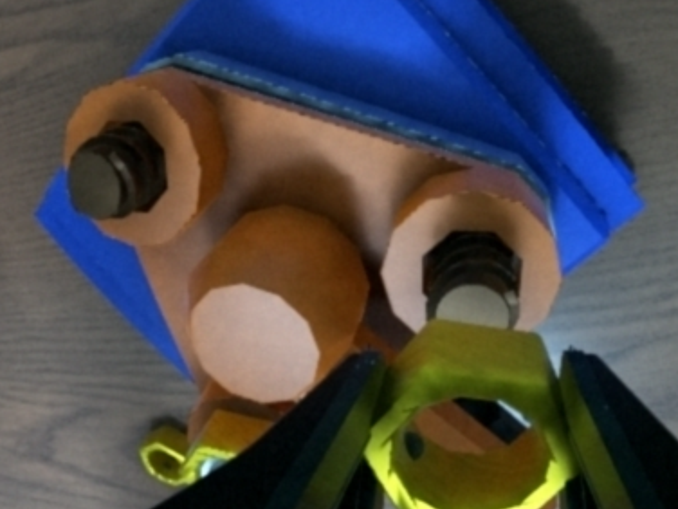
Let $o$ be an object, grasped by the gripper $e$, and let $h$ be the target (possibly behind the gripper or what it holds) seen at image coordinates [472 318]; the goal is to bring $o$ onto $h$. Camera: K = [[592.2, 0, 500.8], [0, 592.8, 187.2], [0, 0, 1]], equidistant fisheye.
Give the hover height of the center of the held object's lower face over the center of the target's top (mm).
28.1 mm
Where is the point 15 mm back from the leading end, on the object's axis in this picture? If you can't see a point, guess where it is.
[470, 456]
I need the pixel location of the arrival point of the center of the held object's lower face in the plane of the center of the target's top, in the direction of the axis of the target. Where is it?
[471, 318]
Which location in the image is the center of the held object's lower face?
[472, 401]
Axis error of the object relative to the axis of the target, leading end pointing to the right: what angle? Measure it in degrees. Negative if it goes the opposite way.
1
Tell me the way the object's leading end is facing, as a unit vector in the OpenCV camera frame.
[-0.03, -0.23, 0.97]
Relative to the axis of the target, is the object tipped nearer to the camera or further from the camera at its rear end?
Nearer
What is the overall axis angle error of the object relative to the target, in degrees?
5°
